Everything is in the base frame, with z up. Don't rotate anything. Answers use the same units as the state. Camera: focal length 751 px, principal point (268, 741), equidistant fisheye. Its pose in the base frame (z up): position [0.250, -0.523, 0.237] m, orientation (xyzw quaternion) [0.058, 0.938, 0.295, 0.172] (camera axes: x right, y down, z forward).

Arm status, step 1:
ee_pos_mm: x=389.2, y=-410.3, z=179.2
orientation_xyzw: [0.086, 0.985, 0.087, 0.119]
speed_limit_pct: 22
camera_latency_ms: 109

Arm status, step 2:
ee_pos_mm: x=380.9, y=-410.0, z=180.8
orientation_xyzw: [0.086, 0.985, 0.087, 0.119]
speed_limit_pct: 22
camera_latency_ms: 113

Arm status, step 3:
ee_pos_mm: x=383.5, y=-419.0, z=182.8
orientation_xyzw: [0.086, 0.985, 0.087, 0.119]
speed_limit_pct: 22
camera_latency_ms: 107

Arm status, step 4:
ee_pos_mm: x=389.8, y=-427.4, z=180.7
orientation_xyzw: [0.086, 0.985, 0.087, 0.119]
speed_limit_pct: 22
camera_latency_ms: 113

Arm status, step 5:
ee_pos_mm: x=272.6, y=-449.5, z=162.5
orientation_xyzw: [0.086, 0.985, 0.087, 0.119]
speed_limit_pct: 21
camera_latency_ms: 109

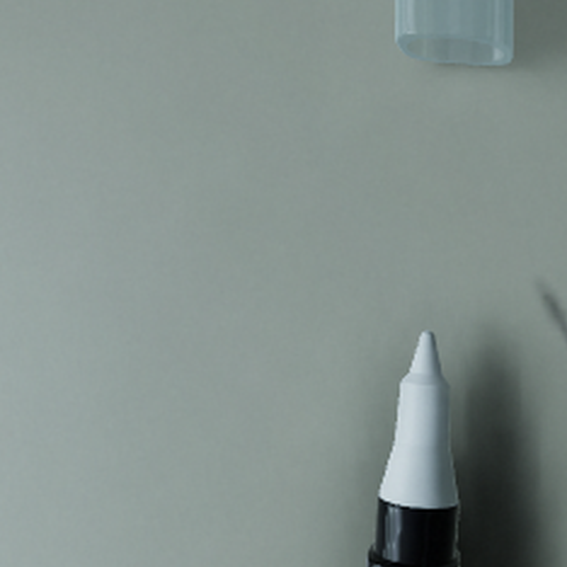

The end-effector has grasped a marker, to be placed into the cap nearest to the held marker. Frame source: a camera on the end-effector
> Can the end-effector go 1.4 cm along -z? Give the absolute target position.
x=272.6, y=-449.5, z=148.5

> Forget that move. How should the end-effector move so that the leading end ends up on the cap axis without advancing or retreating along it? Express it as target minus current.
x=-1.5, y=0.3, z=-0.3

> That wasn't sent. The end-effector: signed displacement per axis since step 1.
x=-116.6, y=-39.2, z=-16.7
